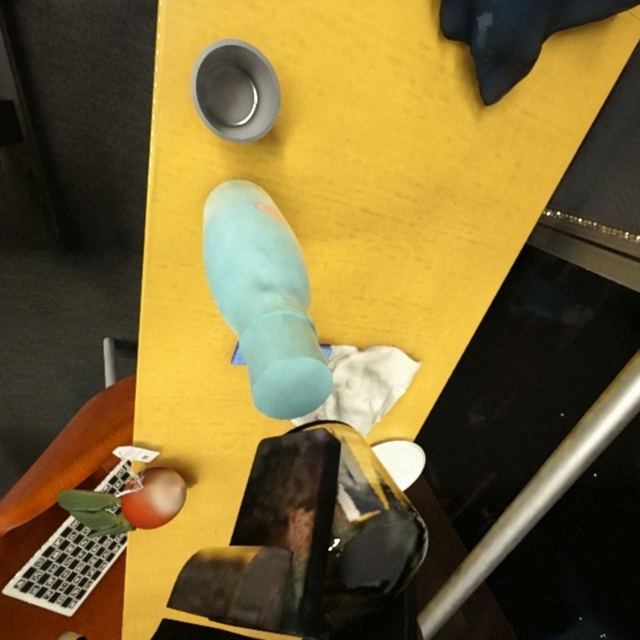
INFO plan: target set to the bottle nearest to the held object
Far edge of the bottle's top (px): (302, 418)
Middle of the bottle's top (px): (294, 390)
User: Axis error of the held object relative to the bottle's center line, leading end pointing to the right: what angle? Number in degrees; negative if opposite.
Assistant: -7.7
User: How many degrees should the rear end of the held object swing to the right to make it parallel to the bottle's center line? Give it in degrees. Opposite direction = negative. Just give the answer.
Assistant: -7.7
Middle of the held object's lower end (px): (309, 467)
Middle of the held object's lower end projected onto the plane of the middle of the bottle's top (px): (288, 392)
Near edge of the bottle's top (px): (285, 359)
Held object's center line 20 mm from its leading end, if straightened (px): (328, 534)
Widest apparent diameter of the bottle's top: 84 px
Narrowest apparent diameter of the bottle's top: 61 px
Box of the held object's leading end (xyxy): [250, 419, 362, 512]
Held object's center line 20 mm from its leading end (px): (337, 527)
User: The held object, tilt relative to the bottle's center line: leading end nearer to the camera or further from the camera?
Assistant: Further
